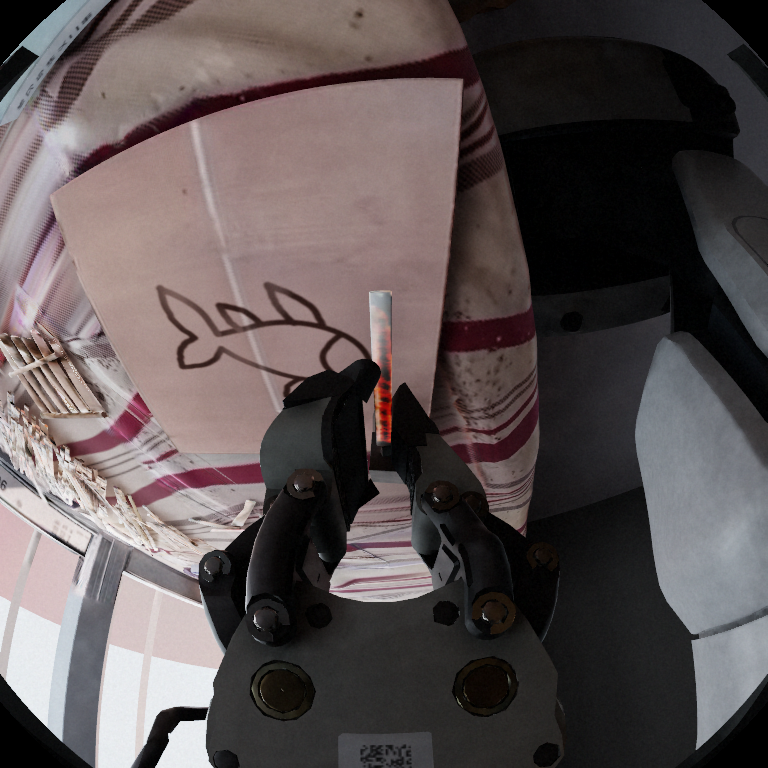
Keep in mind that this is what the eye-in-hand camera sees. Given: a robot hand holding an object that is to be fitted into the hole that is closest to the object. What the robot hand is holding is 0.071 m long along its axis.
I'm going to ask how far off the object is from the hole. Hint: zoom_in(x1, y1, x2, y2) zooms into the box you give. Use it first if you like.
zoom_in(330, 380, 430, 480)
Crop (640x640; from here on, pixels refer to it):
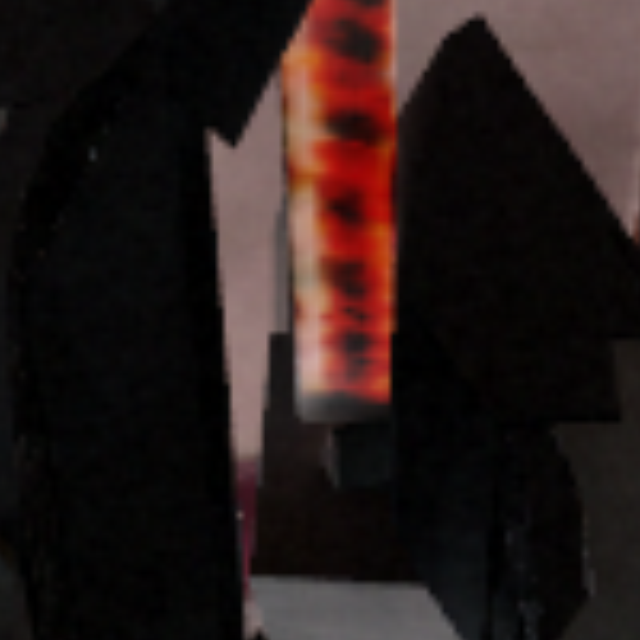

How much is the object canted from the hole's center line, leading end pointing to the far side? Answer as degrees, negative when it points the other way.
-20

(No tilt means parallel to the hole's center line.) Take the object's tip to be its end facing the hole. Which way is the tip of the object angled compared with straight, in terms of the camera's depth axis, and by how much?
Toward the camera, 20°

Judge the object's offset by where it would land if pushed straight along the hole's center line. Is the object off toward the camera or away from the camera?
away from the camera

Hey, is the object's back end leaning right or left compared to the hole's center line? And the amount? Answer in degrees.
right, 1 degree

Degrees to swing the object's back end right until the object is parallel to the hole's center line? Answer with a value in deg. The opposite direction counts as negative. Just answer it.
-1

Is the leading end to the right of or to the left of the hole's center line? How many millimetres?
left, 3.5 mm

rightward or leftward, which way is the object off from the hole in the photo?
leftward

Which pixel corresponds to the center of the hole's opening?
[401, 454]

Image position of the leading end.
[347, 416]

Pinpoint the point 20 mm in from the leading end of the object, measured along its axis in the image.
[341, 214]

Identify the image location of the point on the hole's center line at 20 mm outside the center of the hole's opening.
[399, 358]

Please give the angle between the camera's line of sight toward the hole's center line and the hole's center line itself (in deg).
16 degrees

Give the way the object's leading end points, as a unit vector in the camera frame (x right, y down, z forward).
[0.02, 0.74, 0.68]

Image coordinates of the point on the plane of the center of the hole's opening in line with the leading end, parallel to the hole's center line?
[347, 423]

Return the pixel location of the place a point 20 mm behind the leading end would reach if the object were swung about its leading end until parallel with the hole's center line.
[337, 313]
